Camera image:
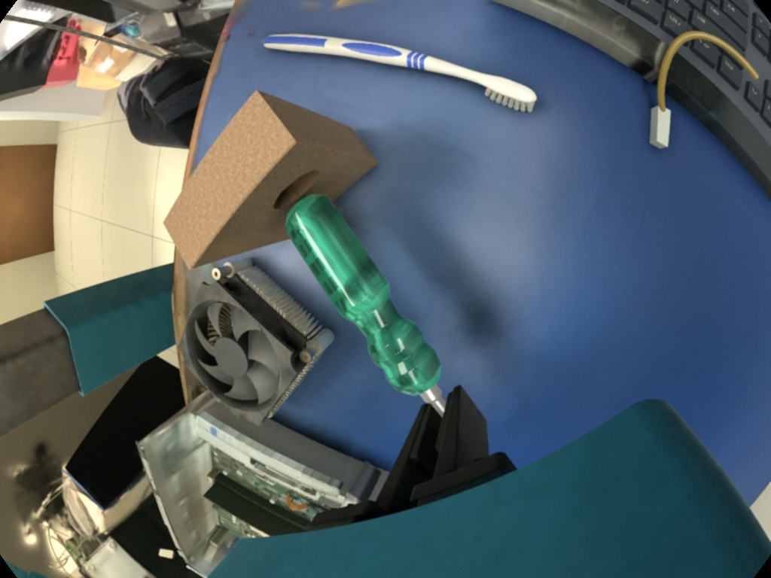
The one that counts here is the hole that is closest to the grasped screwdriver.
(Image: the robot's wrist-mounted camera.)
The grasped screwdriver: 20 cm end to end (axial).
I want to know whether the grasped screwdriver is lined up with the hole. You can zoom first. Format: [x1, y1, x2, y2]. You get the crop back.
[200, 140, 460, 400]
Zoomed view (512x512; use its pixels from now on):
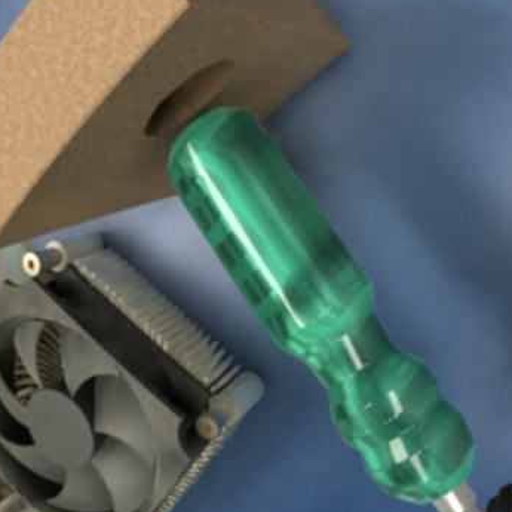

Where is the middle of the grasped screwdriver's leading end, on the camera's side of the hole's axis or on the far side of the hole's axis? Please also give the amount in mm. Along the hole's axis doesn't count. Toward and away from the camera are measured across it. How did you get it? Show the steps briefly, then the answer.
Leading end at (199,131), hole at (189,98)
Gap along the axis ≈ 4.7 mm
Pushed straight in, it lands at (187,115)
Its miss has a component of 13.2 px away from the camera
Scale that way ≈ 1.44 px/mm
Offset = 13.2 / 1.44 = 9.2 mm
=> Far side, 9.2 mm

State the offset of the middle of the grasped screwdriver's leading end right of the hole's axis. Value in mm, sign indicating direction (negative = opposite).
-2.6

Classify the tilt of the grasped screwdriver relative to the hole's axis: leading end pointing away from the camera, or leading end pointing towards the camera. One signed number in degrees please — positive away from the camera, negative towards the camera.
+4

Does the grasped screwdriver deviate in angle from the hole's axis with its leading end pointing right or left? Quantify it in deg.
Right, 1°

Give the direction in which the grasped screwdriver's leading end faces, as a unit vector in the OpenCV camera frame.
[-0.58, -0.81, 0.01]

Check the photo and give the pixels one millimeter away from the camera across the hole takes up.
1.5

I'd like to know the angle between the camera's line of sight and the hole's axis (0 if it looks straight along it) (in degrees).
70°

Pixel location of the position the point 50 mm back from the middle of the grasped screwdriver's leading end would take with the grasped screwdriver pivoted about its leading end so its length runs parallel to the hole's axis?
(328,308)
